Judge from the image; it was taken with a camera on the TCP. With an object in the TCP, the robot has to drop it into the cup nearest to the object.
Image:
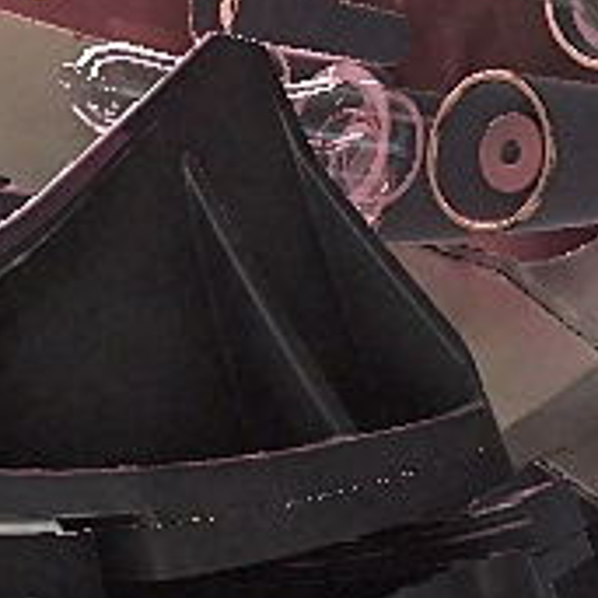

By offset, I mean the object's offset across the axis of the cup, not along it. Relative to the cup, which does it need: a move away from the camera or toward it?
toward

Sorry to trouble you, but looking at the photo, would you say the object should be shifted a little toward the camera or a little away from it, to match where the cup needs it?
toward

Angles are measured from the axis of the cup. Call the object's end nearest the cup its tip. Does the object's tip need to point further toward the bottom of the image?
No

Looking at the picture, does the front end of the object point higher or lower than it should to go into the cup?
lower
